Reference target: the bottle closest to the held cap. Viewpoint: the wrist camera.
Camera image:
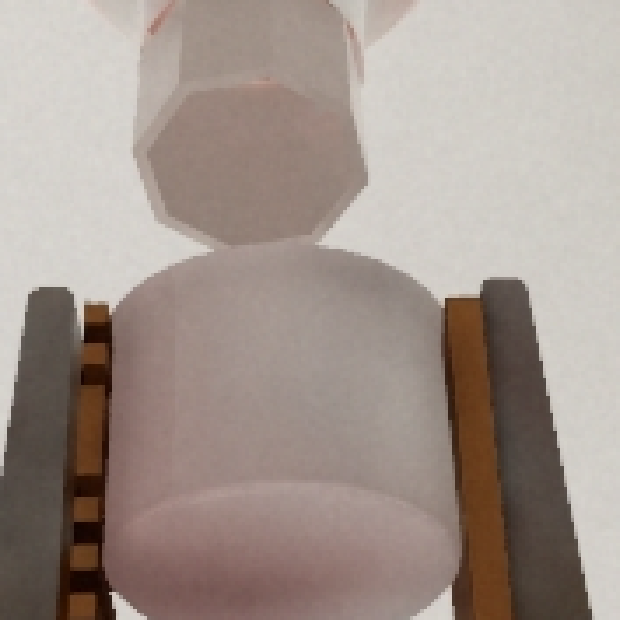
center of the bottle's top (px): (250, 165)
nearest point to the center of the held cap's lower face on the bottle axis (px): (250, 333)
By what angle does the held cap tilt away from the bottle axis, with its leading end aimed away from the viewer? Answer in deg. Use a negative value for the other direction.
-14
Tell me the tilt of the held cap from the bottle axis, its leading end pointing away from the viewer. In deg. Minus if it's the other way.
-14
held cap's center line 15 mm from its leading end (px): (280, 497)
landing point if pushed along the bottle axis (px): (274, 181)
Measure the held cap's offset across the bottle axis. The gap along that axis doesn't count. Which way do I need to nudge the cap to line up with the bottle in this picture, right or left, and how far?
Left, 2 mm
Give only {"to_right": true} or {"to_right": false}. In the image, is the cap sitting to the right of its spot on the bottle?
{"to_right": true}
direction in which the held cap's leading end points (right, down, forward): [-0.01, -0.79, 0.61]
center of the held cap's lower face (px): (277, 350)
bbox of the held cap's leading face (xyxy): [102, 242, 451, 440]
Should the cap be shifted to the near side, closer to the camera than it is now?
Yes
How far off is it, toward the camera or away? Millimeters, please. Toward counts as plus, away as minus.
-2 mm
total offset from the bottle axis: 3 mm
